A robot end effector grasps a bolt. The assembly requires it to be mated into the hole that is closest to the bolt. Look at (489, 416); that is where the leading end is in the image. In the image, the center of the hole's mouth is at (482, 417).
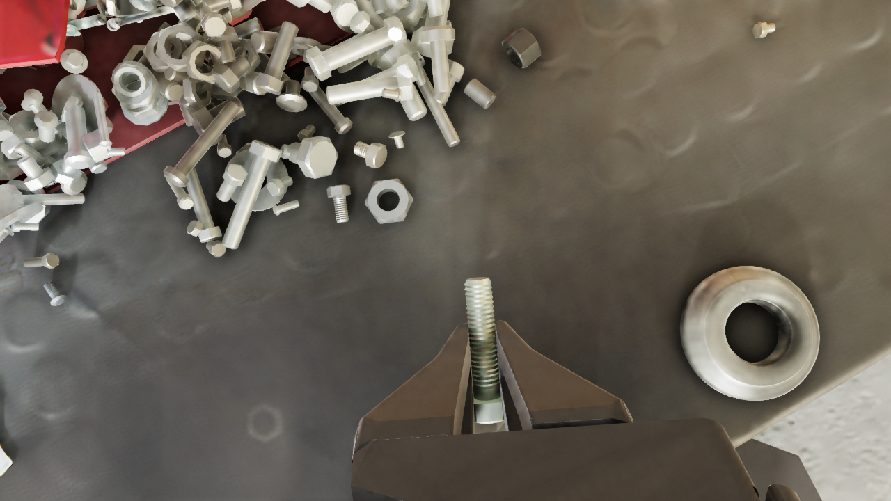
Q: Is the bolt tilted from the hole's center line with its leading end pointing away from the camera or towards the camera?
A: Towards
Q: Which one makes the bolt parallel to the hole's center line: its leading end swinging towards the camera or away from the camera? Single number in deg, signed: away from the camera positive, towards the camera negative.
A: +17
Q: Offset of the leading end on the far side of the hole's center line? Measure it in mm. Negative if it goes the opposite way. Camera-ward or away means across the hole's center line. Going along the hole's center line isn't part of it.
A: -3.6
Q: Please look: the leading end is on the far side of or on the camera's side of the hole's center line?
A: Camera's side
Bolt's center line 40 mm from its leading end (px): (478, 288)
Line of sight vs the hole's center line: 54°
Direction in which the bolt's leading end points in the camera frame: [0.09, 0.99, 0.07]
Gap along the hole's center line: 2.8 mm
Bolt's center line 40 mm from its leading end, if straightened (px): (480, 299)
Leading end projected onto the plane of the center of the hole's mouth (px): (489, 423)
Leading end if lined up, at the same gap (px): (482, 409)
